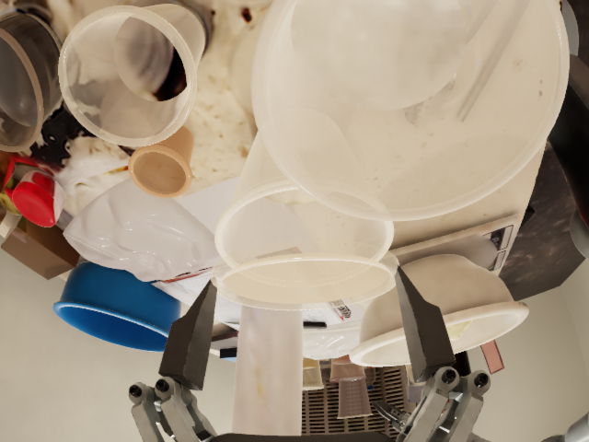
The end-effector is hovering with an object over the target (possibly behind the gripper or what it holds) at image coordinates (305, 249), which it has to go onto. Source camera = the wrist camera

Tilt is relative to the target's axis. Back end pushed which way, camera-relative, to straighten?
Toward the camera.
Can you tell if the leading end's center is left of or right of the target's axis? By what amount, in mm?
Left, 0.4 mm
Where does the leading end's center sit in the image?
(305, 279)
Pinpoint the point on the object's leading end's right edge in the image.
(395, 273)
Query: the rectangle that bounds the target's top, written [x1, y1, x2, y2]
[214, 183, 393, 288]
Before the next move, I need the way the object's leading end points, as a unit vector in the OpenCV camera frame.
[-0.03, -0.87, 0.49]
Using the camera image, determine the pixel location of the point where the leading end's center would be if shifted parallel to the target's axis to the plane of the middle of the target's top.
(304, 250)
